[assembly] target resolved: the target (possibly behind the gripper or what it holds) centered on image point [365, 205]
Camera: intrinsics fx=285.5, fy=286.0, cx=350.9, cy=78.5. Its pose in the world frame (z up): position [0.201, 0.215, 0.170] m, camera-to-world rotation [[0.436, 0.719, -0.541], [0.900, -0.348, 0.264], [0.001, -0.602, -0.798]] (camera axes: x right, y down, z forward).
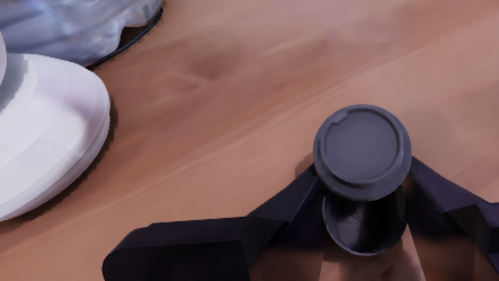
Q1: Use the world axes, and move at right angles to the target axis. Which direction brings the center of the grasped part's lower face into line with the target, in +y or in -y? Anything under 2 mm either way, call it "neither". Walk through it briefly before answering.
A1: Move right ≈ 3.4 mm, along [0.55, 0.83, 0.00]
Move away from the camera ≈ -17.6 mm, along [-0.83, 0.55, 0.00]
y: 3.4 × 0.83 + -17.6 × 0.55 = -6.9 mm
=> -y

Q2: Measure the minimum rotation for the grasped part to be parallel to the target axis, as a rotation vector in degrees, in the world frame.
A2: [-4, 0, 0]

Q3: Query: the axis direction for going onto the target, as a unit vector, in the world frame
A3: [0.00, 0.00, -1.00]

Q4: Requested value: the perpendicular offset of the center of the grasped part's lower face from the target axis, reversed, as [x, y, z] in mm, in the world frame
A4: [16.5, -6.8, 0.0]

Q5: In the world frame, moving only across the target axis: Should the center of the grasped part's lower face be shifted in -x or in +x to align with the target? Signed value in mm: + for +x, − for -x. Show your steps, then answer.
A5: Move right ≈ 3.4 mm, along [0.55, 0.83, 0.00]
Move away from the camera ≈ -17.6 mm, along [-0.83, 0.55, 0.00]
x: 3.4 × 0.55 + -17.6 × -0.83 = 16.5 mm
=> 16.5

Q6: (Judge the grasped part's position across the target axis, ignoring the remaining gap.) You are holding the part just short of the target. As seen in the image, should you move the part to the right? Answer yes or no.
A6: Yes

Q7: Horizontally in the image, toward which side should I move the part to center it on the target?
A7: The right.

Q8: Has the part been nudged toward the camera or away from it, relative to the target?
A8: Away from it

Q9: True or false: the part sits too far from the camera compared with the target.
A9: True

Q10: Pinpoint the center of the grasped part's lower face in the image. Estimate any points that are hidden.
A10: (361, 149)

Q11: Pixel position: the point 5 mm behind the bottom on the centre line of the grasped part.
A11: (361, 144)

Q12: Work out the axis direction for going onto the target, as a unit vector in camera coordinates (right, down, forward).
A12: [0.00, 0.60, 0.80]

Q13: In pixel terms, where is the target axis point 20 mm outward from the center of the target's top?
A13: (368, 188)

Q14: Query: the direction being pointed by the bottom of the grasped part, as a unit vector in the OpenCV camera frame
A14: [0.06, 0.58, 0.82]

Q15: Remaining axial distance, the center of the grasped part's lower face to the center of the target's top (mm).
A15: Can't tell exactly from nearly end-on: about 0 to 11 mm. A side view would settle it.

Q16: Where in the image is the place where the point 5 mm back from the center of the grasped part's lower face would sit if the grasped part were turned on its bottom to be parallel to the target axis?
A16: (362, 144)

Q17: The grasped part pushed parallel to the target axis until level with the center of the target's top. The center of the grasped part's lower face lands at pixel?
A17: (361, 157)
